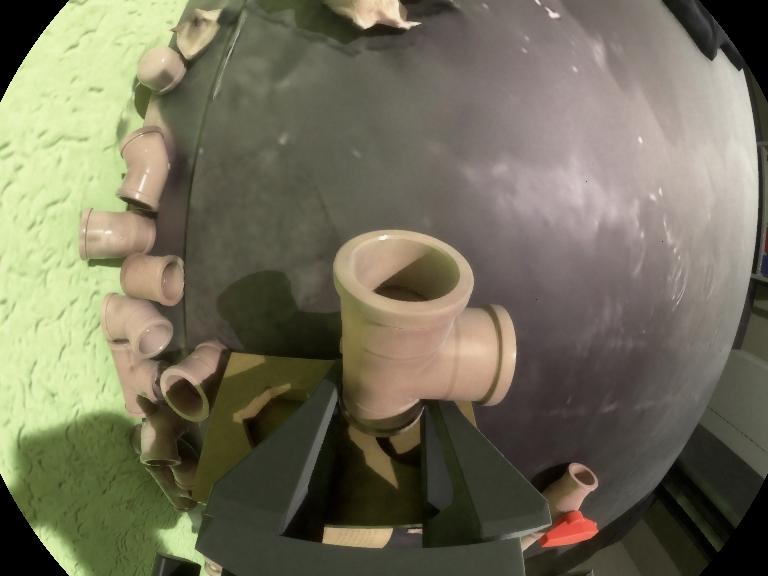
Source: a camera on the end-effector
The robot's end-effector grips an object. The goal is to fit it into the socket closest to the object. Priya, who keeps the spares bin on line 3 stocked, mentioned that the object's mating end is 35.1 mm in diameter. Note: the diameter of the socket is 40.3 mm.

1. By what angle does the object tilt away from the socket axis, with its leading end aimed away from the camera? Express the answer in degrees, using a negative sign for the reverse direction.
0
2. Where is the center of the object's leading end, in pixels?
(381, 399)
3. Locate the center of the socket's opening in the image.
(417, 425)
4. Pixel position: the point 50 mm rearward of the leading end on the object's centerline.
(396, 315)
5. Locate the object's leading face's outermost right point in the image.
(422, 411)
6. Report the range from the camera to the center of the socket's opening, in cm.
14.0 cm
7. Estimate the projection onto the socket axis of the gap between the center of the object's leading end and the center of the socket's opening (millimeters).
16.5 mm
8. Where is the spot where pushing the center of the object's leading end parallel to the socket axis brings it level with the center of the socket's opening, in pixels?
(378, 415)
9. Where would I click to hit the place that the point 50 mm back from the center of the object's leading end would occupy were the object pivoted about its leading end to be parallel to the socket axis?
(395, 316)
